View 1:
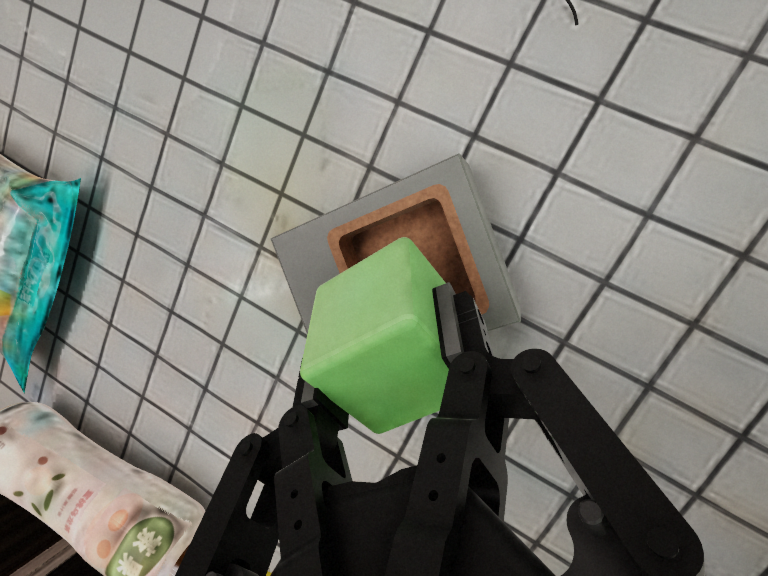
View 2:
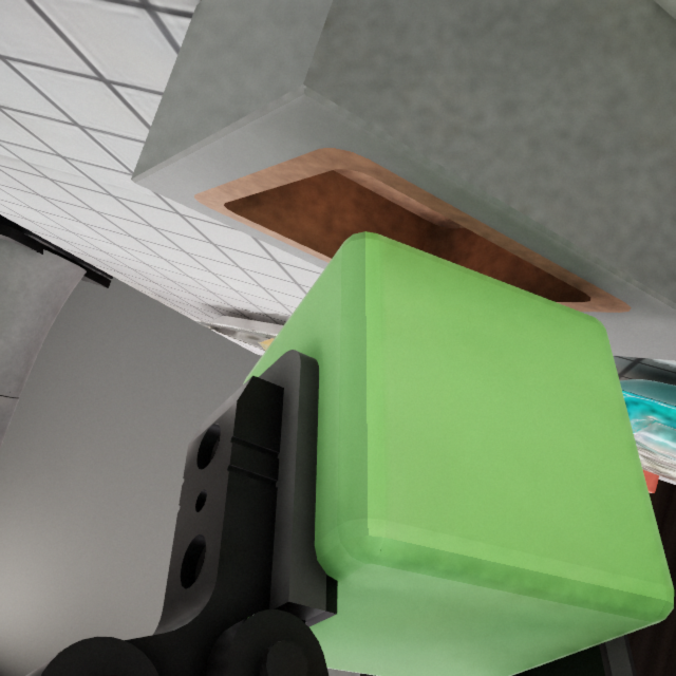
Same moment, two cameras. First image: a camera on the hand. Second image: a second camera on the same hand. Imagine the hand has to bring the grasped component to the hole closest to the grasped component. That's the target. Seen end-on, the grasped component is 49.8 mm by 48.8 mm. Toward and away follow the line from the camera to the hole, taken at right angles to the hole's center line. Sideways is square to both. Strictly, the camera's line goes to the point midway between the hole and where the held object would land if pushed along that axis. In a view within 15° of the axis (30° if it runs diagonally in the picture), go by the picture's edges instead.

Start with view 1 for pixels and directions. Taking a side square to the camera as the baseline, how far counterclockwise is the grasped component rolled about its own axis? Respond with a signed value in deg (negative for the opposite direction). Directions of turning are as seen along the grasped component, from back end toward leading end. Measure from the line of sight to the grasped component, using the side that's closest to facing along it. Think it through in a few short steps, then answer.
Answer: Across its leading end, its midline runs from [349, 317] to [436, 270]
Square to the camera, that would run from [337, 295] to [444, 295]
So it's rolled about 35° counterclockwise
So: 35
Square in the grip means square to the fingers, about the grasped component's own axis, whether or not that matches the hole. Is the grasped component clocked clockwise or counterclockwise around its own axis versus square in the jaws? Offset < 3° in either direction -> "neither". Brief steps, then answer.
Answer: Across its leading end, its midline runs from [349, 317] to [436, 270]
Square in the fingers, that would run from [344, 312] to [440, 276]
So it's rolled about 9° counterclockwise
So: Counterclockwise
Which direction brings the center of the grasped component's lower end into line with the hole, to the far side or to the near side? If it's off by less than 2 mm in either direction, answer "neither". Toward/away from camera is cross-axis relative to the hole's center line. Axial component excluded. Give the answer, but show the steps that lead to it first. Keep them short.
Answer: View 1: leading end at [390, 295], hole at [404, 270]
View 2: leading end at [413, 349], hole at [395, 250]
Let g be the gap along the axis, d the offset away from view 1's camera, and s the offset downward in view 1
s ≈ 7.8 mm
In view 1 it looks 10.0 mm out along the axis: 0.27 g + 0.96 d - 0.07 s = 10.0
In view 2 it looks 16.0 mm out along the axis: 0.97 g + 0.11 d - 0.23 s = 16.0
Solving: g = 17.7 mm, d = 6.0 mm
So: Near side
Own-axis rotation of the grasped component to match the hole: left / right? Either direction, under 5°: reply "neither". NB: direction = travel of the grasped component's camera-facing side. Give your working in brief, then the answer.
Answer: Across its leading end, its midline runs from [349, 317] to [436, 270]
Matched to the hole, that would run from [344, 312] to [440, 276]
So it's rolled about 9° left
So: Right
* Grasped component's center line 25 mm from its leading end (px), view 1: [391, 335]
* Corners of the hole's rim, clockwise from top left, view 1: [336, 238], [437, 195], [478, 304], [374, 338]
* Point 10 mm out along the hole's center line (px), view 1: [399, 272]
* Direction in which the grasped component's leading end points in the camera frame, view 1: [0.01, -0.63, 0.77]
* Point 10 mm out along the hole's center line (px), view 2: [379, 299]
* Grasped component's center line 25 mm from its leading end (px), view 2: [420, 472]
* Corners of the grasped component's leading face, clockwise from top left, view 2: [356, 219], [606, 315], [452, 439], [242, 378]
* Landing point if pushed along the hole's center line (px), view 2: [442, 258]
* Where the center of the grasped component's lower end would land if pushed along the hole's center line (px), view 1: [401, 289]
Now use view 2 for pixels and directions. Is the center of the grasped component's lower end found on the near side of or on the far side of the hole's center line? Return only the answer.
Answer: Near side
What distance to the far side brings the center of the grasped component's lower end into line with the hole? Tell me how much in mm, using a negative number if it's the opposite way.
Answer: 4.4
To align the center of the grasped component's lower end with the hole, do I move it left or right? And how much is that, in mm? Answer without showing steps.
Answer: 8.8 mm left
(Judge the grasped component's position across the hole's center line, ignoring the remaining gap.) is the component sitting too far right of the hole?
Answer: yes
